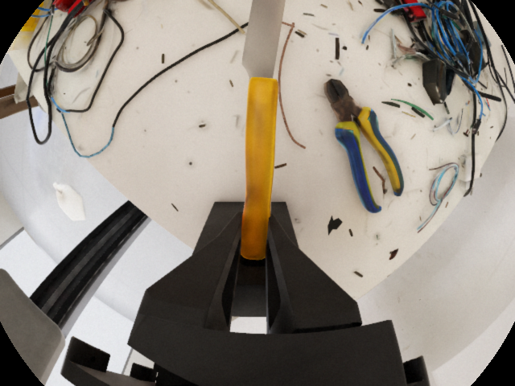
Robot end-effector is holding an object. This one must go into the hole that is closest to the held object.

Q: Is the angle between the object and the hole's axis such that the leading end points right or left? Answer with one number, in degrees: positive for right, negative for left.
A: -3.2

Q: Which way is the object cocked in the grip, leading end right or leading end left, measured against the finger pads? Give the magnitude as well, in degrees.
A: right, 0.3 degrees
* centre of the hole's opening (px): [254, 260]
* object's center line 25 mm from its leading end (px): [255, 224]
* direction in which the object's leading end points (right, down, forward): [-0.06, 0.92, 0.40]
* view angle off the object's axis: 48.2 degrees
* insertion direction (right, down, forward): [0.00, 0.92, 0.39]
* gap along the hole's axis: 3 mm
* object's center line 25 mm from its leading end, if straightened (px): [253, 224]
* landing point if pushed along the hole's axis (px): [253, 260]
